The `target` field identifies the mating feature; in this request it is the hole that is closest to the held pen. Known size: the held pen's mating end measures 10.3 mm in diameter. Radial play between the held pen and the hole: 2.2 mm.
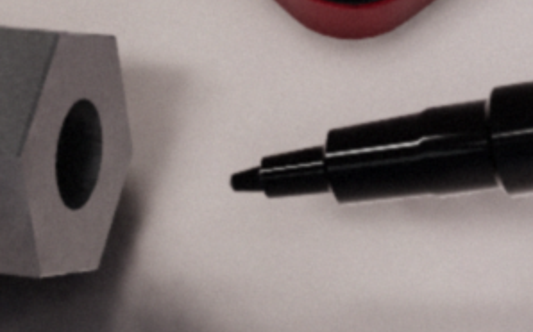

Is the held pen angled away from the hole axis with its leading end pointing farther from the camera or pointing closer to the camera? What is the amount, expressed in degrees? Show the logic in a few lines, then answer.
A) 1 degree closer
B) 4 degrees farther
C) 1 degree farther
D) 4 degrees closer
If it were straight, the held pen would be seen about 69° from end-on
It's seen about 73° from end-on
Its tail end leans 73 - 69 = 4° farther from the camera, so its leading end points closer to the camera
Answer: D
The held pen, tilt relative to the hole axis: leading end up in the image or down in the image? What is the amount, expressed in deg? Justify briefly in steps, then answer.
Leading end at [226, 184]
30 mm back along its center line: [450, 150]
If it were straight, that would be at [447, 207]
The difference has a component of 57.8 px up in the image
At about 7.88 px/mm, that's 57.8 / 7.88 = 7.3 mm
Its tail end leans asin(7.3 / 30) = 14° that way, so its leading end points down in the image
Answer: 14 degrees down
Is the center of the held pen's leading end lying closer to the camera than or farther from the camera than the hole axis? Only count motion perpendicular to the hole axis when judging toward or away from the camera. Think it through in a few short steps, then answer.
Leading end at [226, 184], hole at [79, 154]
Gap along the axis ≈ 19.9 mm
Pushed straight in, it lands at [87, 169]
Its miss has a component of 9.4 px farther from the camera
Scale that way ≈ 3.08 px/mm
Offset = 9.4 / 3.08 = 3.1 mm
Answer: farther
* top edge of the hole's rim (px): [85, 98]
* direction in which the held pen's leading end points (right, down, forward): [-0.95, 0.15, 0.28]
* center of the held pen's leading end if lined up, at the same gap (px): [219, 169]
